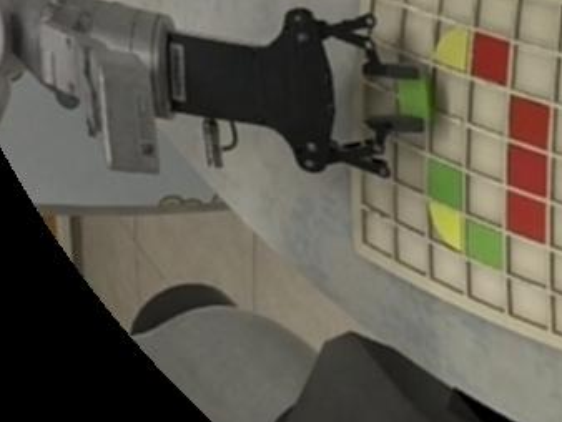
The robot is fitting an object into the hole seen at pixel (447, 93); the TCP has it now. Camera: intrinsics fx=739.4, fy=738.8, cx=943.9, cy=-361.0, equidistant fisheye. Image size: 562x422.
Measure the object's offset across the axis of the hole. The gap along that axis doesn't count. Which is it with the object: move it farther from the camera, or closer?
Move it closer to the camera, 14.3 mm.

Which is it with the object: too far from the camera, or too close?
Too far from the camera, 14.3 mm.

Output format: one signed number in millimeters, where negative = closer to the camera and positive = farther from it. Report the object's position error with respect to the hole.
14.3

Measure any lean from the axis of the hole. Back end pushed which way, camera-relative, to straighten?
Toward the camera.

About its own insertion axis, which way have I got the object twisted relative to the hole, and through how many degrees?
Counterclockwise, through 11 degrees.
